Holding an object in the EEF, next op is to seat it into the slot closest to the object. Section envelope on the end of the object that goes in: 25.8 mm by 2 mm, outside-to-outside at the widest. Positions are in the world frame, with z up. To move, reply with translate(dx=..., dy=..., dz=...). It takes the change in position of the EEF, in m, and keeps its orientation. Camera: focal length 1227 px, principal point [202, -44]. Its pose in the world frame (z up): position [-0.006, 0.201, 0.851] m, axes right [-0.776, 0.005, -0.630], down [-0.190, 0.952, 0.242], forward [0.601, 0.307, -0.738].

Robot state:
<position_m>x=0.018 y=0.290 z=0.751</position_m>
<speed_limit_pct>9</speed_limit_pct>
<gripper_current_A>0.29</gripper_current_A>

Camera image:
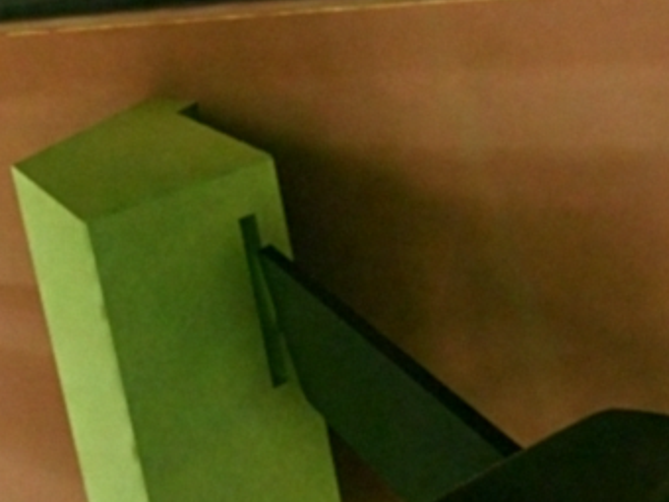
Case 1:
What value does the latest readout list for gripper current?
0.29 A
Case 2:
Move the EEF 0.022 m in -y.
translate(dx=0.000, dy=-0.022, dz=0.000)
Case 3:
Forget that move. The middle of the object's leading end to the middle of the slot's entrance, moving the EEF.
translate(dx=0.003, dy=-0.002, dz=0.001)
